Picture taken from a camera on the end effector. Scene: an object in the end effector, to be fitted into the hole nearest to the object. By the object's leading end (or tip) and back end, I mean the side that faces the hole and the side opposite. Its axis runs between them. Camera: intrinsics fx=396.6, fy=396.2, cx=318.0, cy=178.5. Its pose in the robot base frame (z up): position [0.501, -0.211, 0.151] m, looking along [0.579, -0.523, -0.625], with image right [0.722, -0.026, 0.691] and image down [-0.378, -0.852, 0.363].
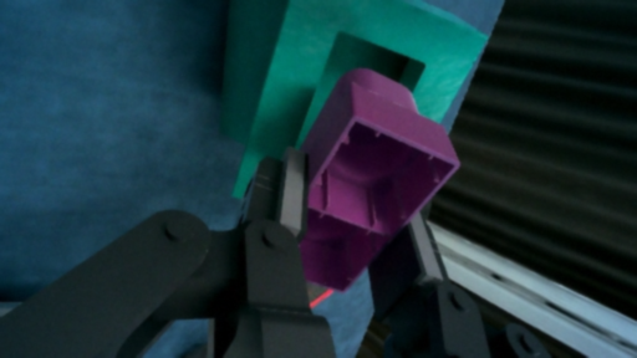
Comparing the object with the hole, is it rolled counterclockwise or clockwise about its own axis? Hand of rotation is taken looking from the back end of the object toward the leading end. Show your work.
Across its leading end, its midline runs from (308, 131) to (376, 160)
Matched to the hole, that would run from (306, 135) to (378, 157)
So it's rolled about 6° clockwise
So: clockwise
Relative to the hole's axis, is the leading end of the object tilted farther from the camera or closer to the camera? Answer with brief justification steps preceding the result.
Leading end at (343, 146)
30 mm back along its center line: (346, 203)
If it were straight, that would be at (347, 192)
The difference has a component of 10.8 px farther from the camera
At about 2.77 px/mm, that's 10.8 / 2.77 = 3.9 mm
Its back end leans asin(3.9 / 30) = 7° that way, so its leading end points closer to the camera
So: closer
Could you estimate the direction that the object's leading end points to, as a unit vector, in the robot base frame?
[0.70, 0.13, -0.70]
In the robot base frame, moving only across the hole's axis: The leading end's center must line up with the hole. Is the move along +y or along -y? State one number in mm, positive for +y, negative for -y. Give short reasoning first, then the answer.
Move right ≈ 2.4 mm, along [0.71, 0.09, 0.70]
Move farther from the camera ≈ -1.9 mm, along [0.07, -1.00, 0.07]
y: 2.4 × 0.09 + -1.9 × -1.0 = 2.1 mm
So: 2.1
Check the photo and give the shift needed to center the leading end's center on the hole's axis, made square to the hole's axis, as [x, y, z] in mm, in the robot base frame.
[1.6, 2.1, 1.6]
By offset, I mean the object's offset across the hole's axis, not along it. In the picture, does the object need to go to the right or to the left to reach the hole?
It needs to go to the right.
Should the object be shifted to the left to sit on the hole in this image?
No
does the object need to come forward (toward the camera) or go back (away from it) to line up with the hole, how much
forward, 1.9 mm
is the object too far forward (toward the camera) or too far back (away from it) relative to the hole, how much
too far back, 1.9 mm
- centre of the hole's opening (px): (348, 127)
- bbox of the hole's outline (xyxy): [282, 29, 427, 204]
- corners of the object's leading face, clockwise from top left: (349, 58), (424, 95), (339, 212), (276, 189)
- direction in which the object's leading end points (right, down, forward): [0.02, -0.63, 0.78]
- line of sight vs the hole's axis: 24 degrees
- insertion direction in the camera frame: [0.02, -0.52, 0.85]
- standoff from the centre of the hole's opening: 11.4 mm
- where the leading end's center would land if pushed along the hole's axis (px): (342, 133)
